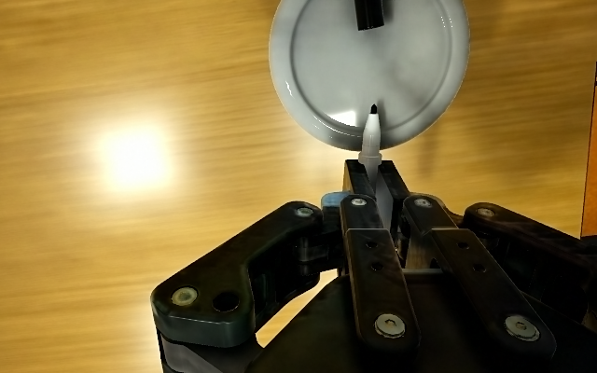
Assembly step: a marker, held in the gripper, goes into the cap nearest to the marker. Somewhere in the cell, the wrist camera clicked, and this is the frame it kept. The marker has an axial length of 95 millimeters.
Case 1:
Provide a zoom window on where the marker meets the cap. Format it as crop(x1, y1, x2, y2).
crop(290, 0, 480, 190)
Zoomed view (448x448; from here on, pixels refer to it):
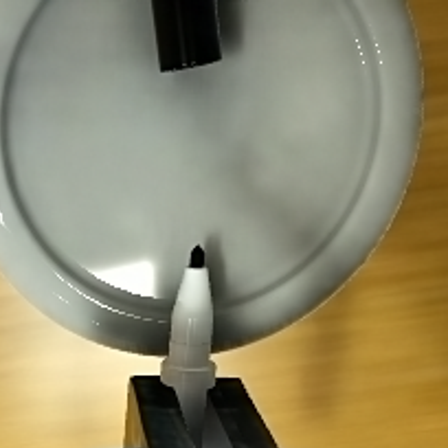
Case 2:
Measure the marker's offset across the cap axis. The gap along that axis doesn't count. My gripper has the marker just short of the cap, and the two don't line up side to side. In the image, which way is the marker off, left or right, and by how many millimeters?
Left, 2.3 mm
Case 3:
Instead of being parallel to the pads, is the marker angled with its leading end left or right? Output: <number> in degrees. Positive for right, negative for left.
0
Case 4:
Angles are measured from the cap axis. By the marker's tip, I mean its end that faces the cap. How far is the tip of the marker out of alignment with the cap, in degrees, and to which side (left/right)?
12 degrees, right
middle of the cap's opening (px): [191, 67]
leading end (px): [198, 243]
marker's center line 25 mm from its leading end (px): [187, 384]
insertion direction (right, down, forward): [-0.18, -0.93, -0.30]
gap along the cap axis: 27.8 mm
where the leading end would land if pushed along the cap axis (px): [176, 70]
